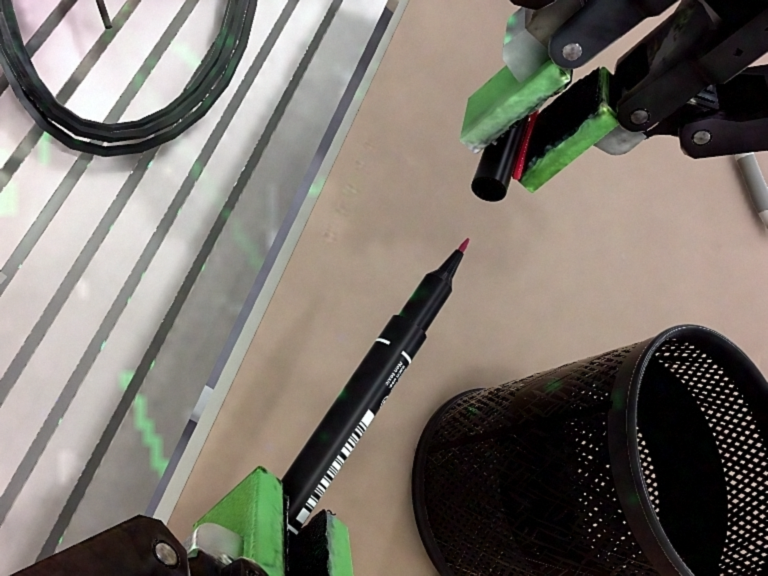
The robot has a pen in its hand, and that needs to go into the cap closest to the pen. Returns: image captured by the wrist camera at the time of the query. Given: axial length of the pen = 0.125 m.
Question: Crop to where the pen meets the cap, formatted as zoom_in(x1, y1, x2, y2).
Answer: zoom_in(370, 110, 600, 340)
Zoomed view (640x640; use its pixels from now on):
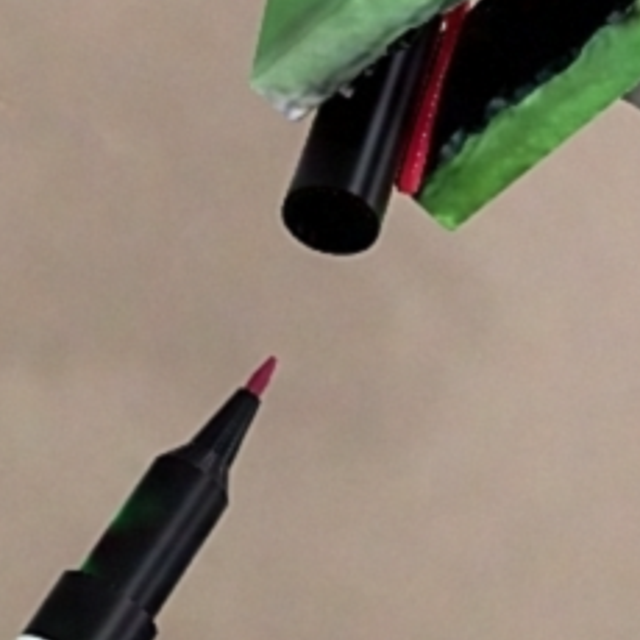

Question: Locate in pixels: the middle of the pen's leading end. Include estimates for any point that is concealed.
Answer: [275, 357]

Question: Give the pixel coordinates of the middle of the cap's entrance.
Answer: [330, 221]

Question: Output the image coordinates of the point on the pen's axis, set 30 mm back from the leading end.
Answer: [115, 596]

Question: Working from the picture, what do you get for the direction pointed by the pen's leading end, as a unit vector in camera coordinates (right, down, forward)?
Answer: [0.54, -0.78, 0.32]

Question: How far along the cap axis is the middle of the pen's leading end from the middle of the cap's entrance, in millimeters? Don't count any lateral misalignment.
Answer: 24.0 mm

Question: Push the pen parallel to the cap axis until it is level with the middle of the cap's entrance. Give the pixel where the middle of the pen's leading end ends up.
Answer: [333, 184]

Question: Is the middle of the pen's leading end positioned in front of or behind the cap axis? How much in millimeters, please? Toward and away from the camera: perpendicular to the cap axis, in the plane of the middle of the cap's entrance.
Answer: In front, 5.7 mm

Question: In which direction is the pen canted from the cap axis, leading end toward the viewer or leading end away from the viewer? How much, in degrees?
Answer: Toward, 12°

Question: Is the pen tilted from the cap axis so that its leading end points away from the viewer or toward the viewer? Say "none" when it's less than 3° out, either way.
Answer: Toward

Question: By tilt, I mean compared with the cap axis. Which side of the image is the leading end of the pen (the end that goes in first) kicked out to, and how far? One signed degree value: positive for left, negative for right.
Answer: -14°

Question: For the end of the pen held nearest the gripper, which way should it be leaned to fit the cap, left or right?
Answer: right

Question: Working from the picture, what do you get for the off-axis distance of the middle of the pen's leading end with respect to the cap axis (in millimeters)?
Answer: 5.8 mm
